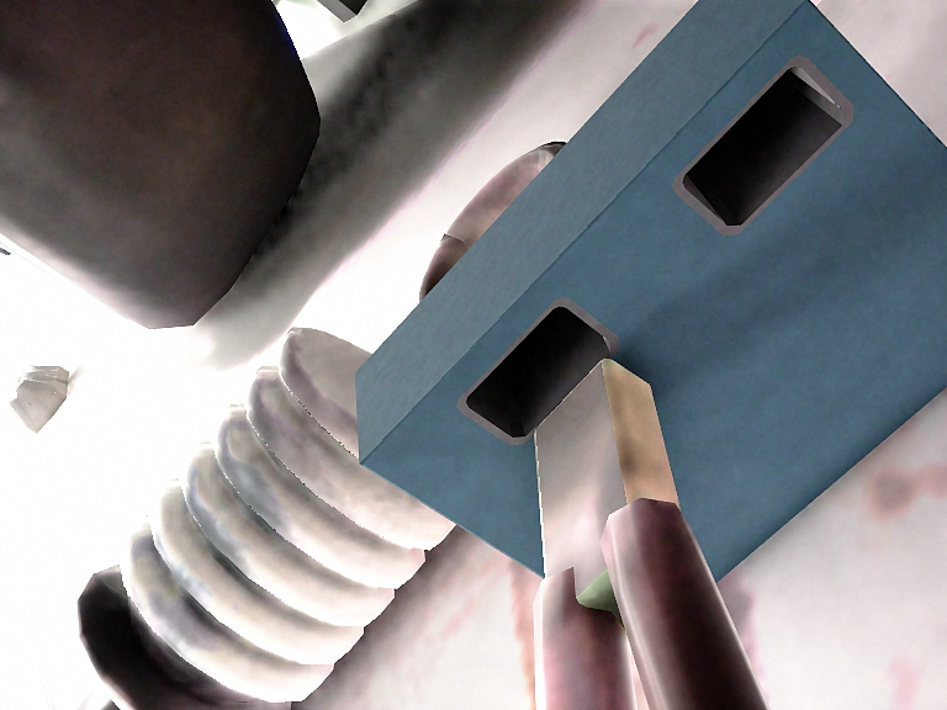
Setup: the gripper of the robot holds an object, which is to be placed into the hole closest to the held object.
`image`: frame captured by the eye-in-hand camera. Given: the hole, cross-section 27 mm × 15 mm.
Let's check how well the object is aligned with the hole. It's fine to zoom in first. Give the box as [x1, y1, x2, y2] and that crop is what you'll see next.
[320, 120, 890, 690]
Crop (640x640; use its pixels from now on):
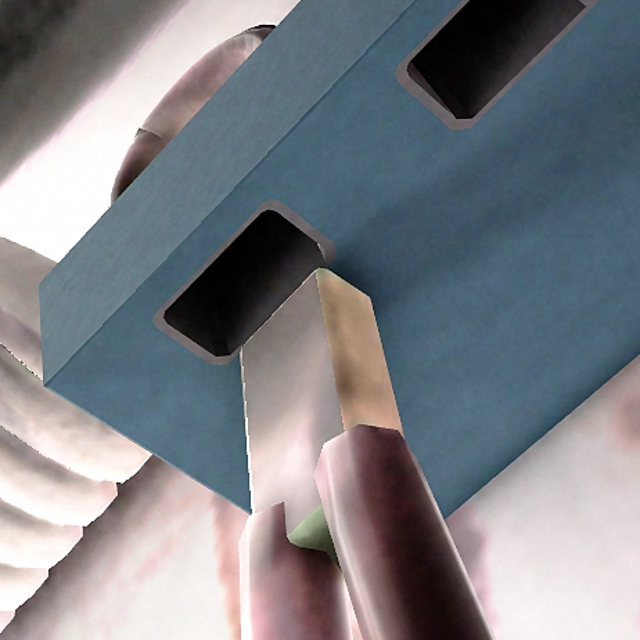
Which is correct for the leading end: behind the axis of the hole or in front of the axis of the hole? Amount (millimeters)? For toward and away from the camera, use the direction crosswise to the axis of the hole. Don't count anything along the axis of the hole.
behind, 9 mm
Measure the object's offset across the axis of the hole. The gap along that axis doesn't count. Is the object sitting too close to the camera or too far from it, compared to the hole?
Too far
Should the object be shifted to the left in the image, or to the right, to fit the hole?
It should be shifted to the left.
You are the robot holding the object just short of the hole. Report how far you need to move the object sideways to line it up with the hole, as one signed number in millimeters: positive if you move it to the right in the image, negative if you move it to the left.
-7 mm
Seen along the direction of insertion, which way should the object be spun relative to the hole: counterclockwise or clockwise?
It should be spun clockwise.
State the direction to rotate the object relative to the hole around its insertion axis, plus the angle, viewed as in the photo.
clockwise, 5°
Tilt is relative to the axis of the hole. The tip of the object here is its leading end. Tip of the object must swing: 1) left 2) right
1
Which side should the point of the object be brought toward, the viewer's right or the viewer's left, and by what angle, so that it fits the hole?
The viewer's left, 3°
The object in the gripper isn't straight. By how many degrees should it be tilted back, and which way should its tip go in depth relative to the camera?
3°, tip toward the camera
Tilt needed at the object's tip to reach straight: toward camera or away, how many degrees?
Toward, 3°
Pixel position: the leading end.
[300, 324]
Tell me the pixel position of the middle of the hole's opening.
[245, 286]
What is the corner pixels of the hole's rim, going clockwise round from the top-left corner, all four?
[268, 205], [332, 254], [223, 362], [158, 317]
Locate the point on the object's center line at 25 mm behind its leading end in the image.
[323, 409]
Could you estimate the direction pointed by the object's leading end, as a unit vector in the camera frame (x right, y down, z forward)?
[-0.04, -0.47, 0.88]
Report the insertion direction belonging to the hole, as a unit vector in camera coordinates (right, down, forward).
[-0.12, -0.50, 0.86]
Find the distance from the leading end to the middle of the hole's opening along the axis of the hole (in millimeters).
3 mm
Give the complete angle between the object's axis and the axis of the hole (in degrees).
5 degrees
